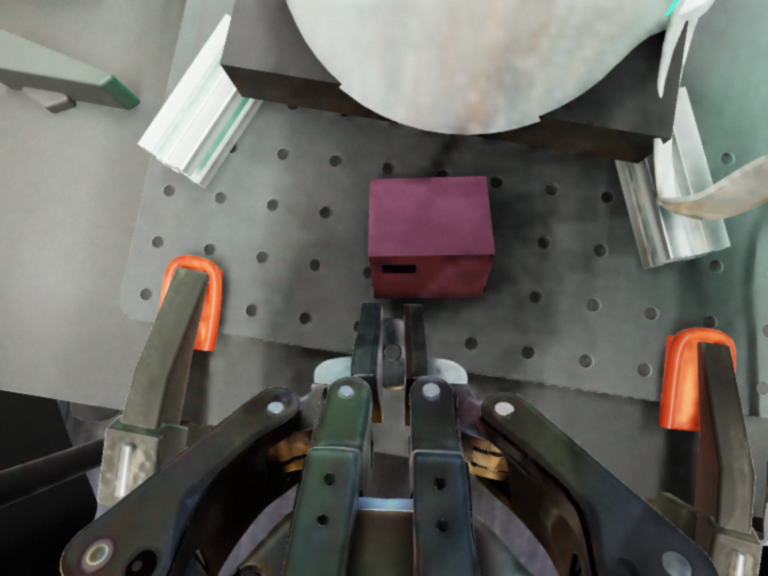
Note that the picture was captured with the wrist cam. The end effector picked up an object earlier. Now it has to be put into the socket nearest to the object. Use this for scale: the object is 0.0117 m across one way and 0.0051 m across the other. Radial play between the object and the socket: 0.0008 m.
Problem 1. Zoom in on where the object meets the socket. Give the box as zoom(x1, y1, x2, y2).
zoom(250, 210, 460, 420)
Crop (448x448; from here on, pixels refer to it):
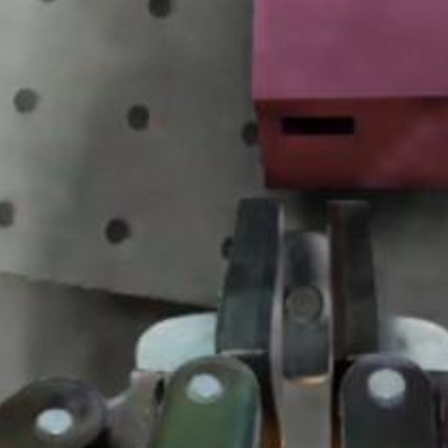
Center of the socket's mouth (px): (317, 126)
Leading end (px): (303, 233)
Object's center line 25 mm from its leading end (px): (304, 378)
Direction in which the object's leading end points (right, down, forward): [0.00, -0.94, 0.33]
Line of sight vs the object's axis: 75°
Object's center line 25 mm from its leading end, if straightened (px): (303, 373)
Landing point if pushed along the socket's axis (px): (302, 134)

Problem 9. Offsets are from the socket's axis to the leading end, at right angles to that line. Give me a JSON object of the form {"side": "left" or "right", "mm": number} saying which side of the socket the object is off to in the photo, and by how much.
{"side": "left", "mm": 2.7}

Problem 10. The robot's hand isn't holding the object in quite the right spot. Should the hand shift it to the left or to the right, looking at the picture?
It should shift it to the right.

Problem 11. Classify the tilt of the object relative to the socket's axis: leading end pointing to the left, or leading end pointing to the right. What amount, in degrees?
0°

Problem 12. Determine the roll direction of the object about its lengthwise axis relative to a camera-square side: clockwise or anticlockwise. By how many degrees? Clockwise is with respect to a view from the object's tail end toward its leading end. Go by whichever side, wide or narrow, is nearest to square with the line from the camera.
Anticlockwise, 1°

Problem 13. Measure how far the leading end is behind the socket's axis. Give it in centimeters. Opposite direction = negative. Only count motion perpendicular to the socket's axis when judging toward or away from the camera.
0.31

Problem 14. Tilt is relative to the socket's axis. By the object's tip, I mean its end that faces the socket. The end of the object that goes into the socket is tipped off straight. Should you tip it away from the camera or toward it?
away
